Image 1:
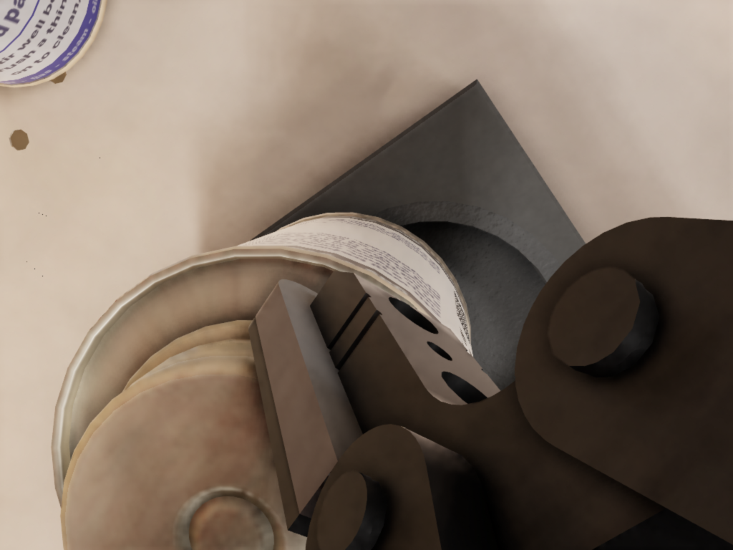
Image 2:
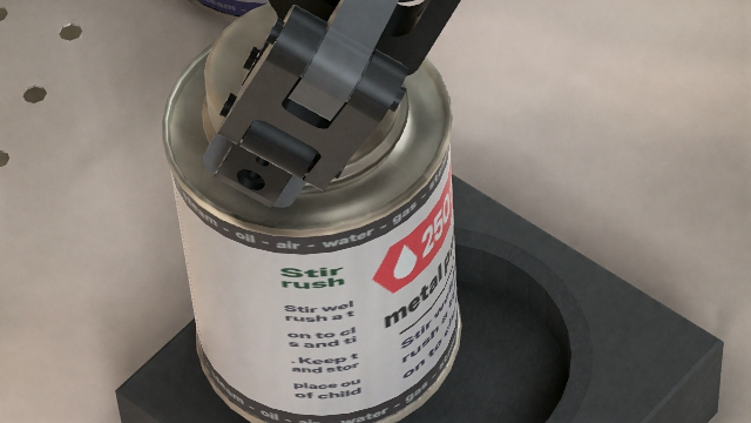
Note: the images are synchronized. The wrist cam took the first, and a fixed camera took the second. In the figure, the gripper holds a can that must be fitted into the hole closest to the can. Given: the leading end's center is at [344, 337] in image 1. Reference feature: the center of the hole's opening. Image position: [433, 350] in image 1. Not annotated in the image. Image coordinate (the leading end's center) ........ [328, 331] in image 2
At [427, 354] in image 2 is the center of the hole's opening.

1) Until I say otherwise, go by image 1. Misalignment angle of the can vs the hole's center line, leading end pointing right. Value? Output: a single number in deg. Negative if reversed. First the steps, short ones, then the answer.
Leading end at [344, 337]
50 mm back along its center line: [307, 403]
If it were straight, that would be at [309, 403]
The difference has a component of 1.8 px left
At about 5.26 px/mm, that's 1.8 / 5.26 = 0.3 mm
Its back end leans asin(0.3 / 50) = 0° that way
Final answer: 0

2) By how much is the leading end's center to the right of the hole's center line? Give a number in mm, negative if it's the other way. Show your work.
Leading end at [344, 337], hole at [433, 350]
Gap along the axis ≈ 10.9 mm
Pushed straight in, it lands at [349, 327]
Its miss has a component of 84.4 px left
Scale that way ≈ 3.6 px/mm
Offset = 84.4 / 3.6 = 23.4 mm
Final answer: -23.4

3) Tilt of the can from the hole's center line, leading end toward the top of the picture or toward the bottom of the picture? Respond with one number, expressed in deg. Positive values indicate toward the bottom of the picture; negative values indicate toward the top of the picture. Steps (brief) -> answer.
Leading end at [344, 337]
50 mm back along its center line: [307, 403]
If it were straight, that would be at [309, 403]
The difference has a component of 0.8 px toward the top of the picture
At about 5.1 px/mm, that's 0.8 / 5.1 = 0.2 mm
Its back end leans asin(0.2 / 50) = 0° that way
Final answer: 0

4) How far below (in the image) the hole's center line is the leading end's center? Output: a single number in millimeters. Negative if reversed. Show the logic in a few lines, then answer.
Leading end at [344, 337], hole at [433, 350]
Gap along the axis ≈ 10.9 mm
Pushed straight in, it lands at [349, 327]
Its miss has a component of 20.8 px toward the top of the picture
Scale that way ≈ 3.51 px/mm
Offset = 20.8 / 3.51 = 5.9 mm
Final answer: -5.9
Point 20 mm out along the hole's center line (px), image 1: [433, 372]
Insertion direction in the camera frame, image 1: [0.10, -0.16, 0.98]
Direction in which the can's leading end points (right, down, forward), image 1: [0.11, -0.15, 0.98]
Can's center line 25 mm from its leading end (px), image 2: [322, 268]
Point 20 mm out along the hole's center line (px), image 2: [425, 305]
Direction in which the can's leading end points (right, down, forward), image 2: [0.05, 0.64, 0.77]
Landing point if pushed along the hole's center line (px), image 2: [331, 357]
